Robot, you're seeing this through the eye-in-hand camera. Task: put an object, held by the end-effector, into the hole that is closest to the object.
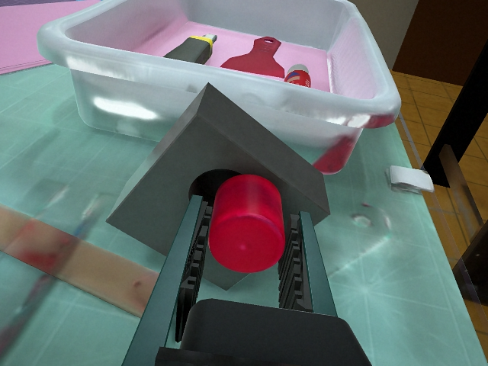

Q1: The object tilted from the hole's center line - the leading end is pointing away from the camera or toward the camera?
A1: Away
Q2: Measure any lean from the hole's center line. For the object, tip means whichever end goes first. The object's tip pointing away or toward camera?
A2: away
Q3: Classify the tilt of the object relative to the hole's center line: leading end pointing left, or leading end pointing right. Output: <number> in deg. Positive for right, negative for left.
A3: 0
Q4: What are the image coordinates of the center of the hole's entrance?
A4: (223, 197)
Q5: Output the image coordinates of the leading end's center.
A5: (247, 201)
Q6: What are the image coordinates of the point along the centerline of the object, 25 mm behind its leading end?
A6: (245, 240)
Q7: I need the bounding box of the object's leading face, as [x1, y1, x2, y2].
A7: [214, 174, 281, 227]
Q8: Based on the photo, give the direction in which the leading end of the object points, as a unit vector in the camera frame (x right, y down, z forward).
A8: [0.05, -0.54, 0.84]
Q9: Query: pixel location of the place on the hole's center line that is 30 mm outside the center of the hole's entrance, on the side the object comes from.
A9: (214, 247)
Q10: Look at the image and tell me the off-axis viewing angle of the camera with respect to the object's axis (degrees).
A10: 35°
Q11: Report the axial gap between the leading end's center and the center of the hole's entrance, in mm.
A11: 2 mm
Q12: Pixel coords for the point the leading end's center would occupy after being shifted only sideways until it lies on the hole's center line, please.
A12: (222, 200)
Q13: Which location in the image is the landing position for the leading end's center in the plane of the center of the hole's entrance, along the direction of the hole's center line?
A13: (248, 199)
